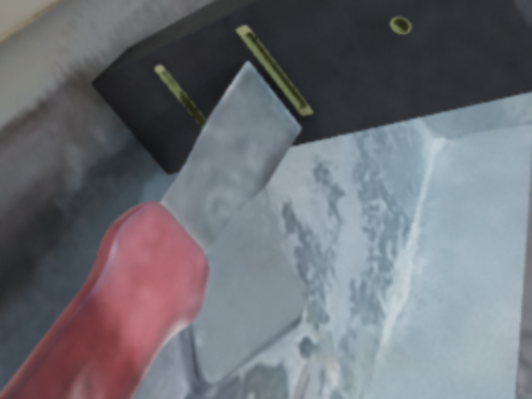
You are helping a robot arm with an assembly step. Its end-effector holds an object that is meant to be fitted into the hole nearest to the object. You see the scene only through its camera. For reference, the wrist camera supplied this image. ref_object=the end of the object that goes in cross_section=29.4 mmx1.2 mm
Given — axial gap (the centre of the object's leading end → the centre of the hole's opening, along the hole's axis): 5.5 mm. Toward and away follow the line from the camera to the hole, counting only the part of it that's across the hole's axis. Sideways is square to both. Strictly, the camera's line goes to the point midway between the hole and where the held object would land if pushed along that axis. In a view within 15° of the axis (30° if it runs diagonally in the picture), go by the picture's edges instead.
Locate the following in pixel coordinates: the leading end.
[274, 94]
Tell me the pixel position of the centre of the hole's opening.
[275, 71]
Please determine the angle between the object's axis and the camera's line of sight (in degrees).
50°
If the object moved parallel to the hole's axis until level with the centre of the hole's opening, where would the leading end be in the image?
[281, 83]
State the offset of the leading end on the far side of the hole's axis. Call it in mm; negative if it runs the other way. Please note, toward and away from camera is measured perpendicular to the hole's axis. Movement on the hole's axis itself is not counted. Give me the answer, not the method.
3.0
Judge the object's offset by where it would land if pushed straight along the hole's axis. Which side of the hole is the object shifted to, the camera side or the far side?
The far side, 3.0 mm.
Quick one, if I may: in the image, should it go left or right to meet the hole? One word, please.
left
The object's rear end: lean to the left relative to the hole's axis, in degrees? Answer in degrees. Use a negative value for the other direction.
1
